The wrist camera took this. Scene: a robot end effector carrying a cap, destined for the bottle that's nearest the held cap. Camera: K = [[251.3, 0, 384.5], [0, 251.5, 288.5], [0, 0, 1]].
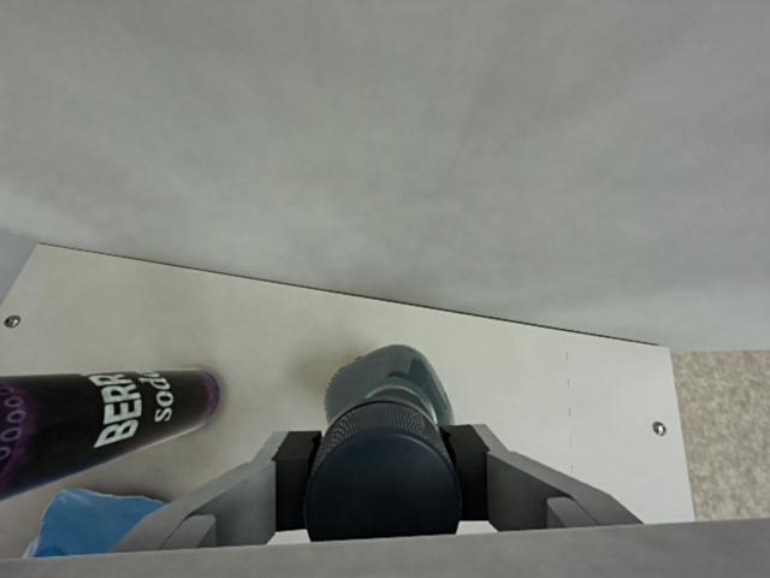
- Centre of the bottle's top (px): (394, 434)
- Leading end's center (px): (381, 458)
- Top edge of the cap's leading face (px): (382, 395)
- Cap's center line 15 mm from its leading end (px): (383, 498)
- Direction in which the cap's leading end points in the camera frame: [-0.04, 0.01, 1.00]

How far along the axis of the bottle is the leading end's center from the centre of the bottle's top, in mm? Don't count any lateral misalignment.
Unclear when looking along the axis: probably 13 to 25 mm. A side view would help.
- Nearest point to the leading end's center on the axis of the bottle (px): (398, 449)
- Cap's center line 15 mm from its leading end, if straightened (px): (382, 480)
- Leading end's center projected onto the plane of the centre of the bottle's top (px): (380, 441)

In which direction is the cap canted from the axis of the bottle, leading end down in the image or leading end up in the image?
Up

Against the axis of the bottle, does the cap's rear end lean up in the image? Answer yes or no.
No

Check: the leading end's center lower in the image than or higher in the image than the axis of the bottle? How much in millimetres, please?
Lower, 2.4 mm

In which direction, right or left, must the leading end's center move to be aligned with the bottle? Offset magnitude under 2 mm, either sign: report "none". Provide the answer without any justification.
Right
